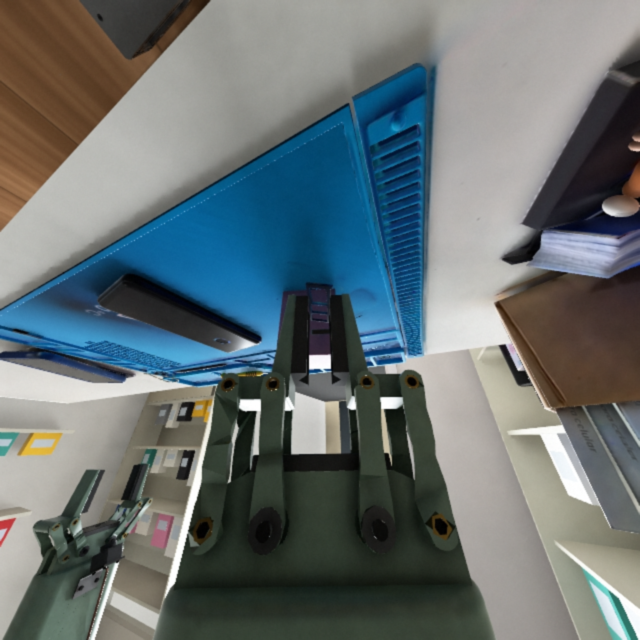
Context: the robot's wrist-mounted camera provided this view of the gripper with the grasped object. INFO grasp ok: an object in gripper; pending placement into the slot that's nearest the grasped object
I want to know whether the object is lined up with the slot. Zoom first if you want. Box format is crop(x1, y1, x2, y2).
crop(290, 260, 390, 360)
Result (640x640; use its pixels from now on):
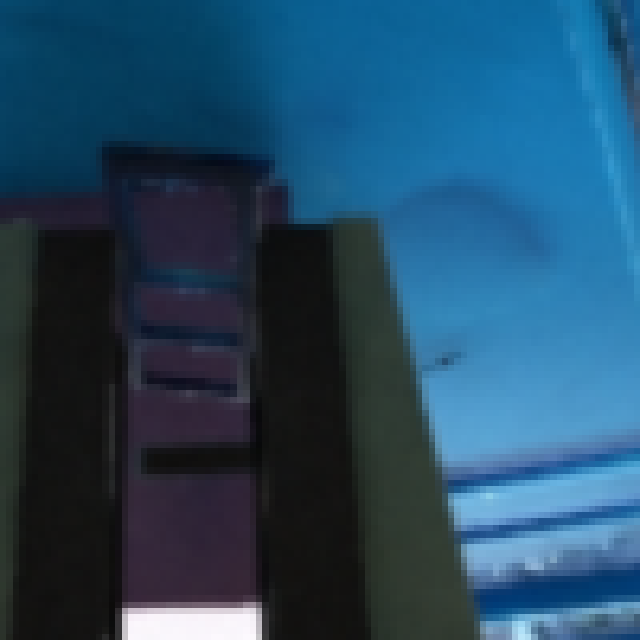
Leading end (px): (191, 389)
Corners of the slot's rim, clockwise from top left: (143, 446), (268, 441), (269, 470), (142, 475)
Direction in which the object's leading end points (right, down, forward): [0.04, 0.56, 0.83]
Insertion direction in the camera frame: [0.09, 0.50, 0.86]
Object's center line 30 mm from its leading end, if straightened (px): (162, 230)

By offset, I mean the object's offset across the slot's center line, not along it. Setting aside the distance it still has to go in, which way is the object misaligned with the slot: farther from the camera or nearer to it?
Nearer

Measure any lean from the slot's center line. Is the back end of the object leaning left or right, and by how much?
Right, 3°

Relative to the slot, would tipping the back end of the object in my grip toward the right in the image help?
No

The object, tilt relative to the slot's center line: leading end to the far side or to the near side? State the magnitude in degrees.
Near side, 4°

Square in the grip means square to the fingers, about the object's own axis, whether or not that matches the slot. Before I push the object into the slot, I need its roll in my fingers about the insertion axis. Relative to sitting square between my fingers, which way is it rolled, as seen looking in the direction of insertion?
Clockwise
